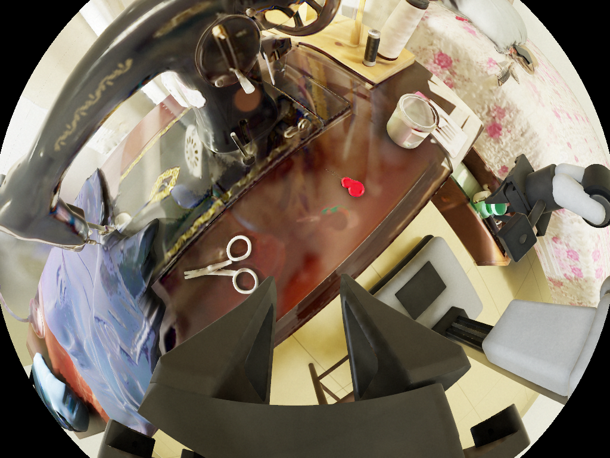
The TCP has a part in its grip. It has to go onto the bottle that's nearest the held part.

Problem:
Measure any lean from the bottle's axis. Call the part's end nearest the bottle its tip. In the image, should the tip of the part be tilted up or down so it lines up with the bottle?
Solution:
down
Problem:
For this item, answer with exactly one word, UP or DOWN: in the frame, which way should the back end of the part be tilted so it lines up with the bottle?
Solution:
UP
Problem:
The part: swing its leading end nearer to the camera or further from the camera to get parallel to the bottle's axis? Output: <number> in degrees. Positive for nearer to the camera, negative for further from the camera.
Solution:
15
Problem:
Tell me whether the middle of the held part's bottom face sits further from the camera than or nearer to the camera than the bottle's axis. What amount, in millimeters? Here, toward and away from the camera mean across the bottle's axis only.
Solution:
Hard to tell from this view: somewhere between 2.0 mm nearer and 11.0 mm further. I'd look again from closer, or from another side.
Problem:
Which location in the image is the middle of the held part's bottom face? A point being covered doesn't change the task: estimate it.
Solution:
(497,206)
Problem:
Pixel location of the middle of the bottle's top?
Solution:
(489,207)
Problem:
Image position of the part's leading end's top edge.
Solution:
(495,197)
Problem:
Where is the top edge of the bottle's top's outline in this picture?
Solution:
(487,200)
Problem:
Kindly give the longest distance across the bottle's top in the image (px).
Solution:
15 px
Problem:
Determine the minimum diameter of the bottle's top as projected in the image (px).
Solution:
8 px
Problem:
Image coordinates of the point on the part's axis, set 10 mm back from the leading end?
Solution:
(500,205)
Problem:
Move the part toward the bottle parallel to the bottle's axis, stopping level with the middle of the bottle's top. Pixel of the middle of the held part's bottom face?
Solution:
(490,208)
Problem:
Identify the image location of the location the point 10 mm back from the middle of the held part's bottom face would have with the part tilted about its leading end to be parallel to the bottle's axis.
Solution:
(501,204)
